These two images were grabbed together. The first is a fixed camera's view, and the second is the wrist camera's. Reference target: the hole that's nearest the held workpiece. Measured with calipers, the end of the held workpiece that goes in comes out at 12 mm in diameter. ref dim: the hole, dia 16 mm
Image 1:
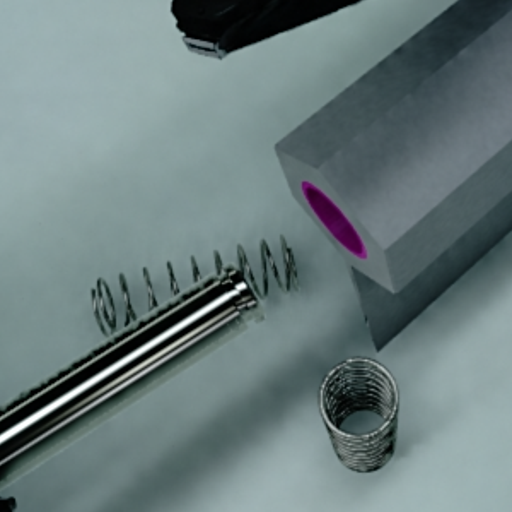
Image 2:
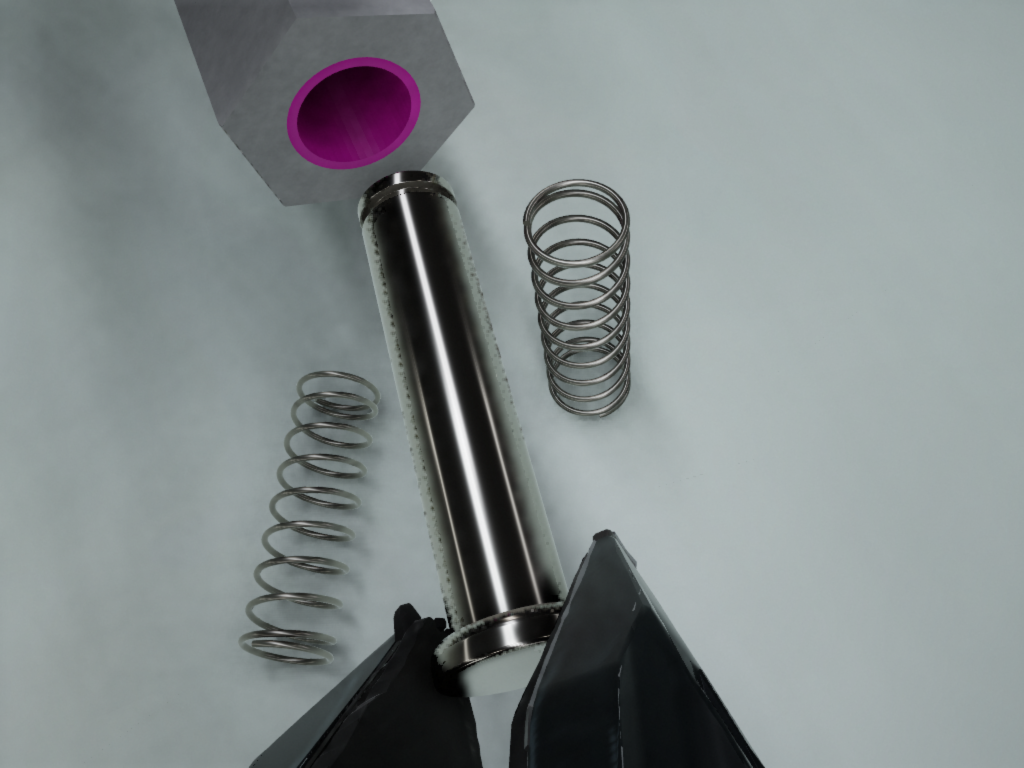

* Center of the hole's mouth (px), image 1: [333, 220]
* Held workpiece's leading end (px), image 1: [250, 288]
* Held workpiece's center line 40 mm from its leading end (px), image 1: [47, 417]
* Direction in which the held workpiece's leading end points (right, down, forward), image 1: [0.83, -0.52, 0.20]
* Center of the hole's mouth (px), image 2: [355, 116]
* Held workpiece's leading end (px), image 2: [405, 201]
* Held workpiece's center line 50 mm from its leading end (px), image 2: [503, 587]
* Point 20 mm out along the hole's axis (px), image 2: [403, 219]
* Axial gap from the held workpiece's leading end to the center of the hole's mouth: 20 mm
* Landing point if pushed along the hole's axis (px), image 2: [355, 95]
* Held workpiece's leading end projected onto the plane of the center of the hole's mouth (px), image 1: [336, 216]

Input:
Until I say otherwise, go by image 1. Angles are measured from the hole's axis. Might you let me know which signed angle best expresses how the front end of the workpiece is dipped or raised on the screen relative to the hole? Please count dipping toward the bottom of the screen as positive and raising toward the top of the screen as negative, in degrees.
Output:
+8°

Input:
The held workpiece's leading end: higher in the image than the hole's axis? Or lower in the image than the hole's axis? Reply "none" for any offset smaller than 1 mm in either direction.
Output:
none

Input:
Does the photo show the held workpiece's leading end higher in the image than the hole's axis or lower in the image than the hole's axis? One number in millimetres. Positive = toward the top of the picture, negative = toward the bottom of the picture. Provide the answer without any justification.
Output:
0

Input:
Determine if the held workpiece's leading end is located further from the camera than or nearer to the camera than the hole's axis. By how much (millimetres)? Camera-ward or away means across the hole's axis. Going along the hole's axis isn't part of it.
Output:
Nearer, 3 mm

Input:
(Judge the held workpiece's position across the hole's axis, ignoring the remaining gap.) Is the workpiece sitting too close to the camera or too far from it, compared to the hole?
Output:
Too close

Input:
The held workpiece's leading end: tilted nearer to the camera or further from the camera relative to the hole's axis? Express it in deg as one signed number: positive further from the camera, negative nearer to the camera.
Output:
-4

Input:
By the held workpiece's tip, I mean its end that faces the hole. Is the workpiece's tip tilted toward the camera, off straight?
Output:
Yes.
